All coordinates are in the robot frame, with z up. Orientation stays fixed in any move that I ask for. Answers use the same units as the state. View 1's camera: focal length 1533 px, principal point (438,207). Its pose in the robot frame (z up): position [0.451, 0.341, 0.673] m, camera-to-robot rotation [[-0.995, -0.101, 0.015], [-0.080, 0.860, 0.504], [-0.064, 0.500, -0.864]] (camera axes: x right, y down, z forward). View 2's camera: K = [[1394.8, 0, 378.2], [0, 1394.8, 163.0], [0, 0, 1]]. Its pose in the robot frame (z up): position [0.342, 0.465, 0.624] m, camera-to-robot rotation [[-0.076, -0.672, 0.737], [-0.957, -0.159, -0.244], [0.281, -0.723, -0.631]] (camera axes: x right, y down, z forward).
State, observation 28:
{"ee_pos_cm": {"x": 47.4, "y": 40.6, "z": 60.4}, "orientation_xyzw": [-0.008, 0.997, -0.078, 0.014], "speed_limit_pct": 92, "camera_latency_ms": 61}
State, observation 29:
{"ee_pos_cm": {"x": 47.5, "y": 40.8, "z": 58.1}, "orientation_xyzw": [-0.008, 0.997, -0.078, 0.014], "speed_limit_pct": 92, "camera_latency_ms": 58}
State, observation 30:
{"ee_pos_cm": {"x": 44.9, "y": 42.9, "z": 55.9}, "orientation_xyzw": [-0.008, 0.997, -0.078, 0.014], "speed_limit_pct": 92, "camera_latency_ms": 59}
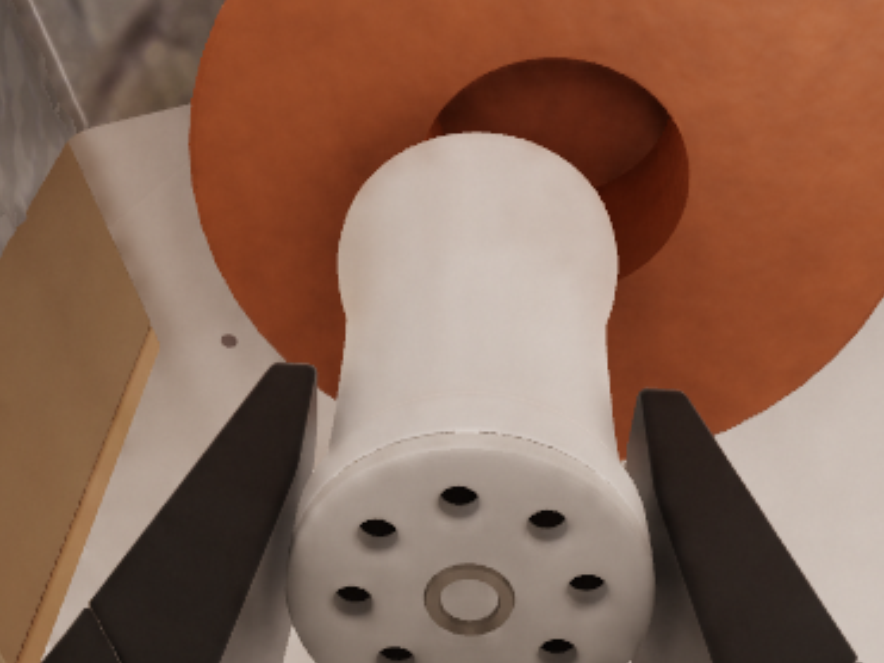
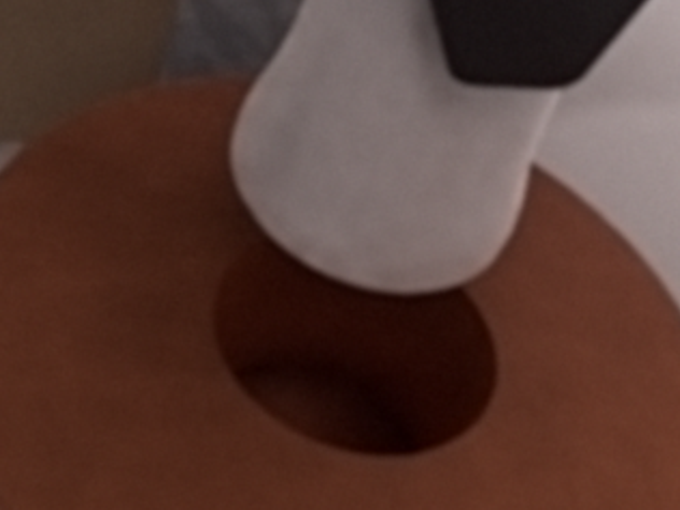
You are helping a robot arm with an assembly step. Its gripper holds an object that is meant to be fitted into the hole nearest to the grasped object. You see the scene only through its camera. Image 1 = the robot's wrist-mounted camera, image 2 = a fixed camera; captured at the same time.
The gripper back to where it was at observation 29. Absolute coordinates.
{"x": 47.5, "y": 40.8, "z": 58.1}
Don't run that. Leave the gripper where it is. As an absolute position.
{"x": 44.9, "y": 42.9, "z": 55.9}
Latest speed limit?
92%
